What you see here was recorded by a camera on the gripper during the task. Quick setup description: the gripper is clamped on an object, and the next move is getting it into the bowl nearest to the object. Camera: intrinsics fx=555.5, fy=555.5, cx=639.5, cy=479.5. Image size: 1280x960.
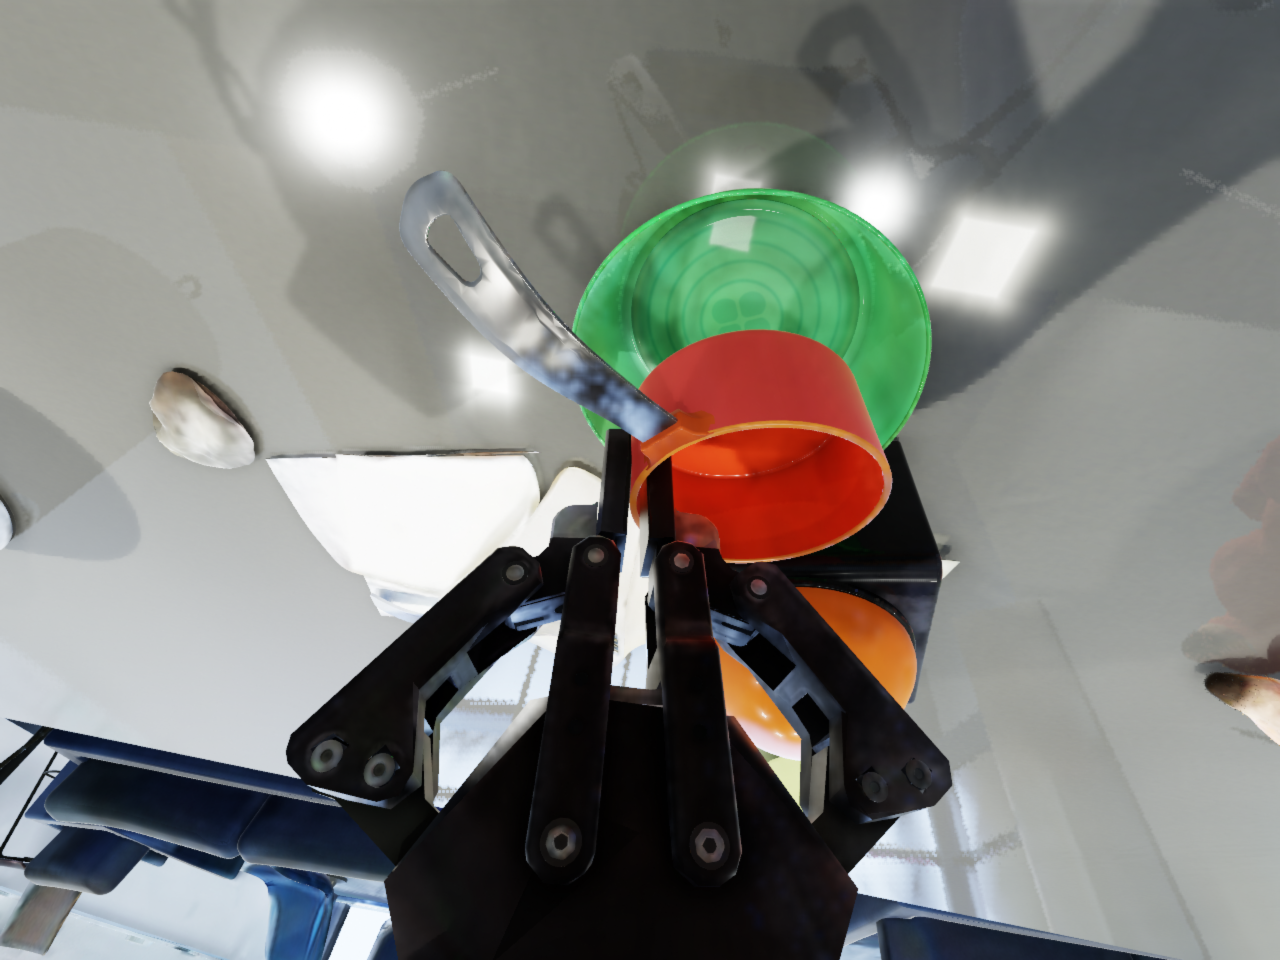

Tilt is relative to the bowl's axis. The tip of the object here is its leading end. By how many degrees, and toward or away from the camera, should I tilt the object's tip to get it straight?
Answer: 15 degrees, away from the camera.
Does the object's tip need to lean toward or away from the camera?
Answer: It needs to lean away from the camera.
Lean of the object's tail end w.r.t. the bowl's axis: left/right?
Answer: Right
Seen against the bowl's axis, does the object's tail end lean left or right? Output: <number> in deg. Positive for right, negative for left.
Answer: +8
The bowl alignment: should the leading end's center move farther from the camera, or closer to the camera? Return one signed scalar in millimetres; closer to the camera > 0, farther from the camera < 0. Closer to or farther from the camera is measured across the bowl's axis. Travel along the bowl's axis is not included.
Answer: +1.0
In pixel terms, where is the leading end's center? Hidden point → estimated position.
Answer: (736, 408)
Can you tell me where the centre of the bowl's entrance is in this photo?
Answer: (739, 380)
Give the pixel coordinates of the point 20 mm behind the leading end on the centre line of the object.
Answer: (743, 459)
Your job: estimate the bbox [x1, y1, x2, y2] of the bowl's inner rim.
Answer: [573, 196, 924, 503]
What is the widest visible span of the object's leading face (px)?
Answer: 216
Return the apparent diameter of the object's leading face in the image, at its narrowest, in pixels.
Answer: 138
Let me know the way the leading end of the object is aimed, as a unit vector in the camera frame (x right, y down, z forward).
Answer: [-0.02, -0.83, 0.55]
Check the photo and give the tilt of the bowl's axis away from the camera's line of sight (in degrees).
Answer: 31
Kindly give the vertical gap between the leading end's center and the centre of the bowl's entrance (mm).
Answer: 15.4
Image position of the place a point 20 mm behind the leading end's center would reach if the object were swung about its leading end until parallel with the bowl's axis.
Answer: (734, 446)
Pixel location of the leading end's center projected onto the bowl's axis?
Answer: (738, 405)
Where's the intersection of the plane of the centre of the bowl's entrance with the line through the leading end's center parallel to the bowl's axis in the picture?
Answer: (736, 382)
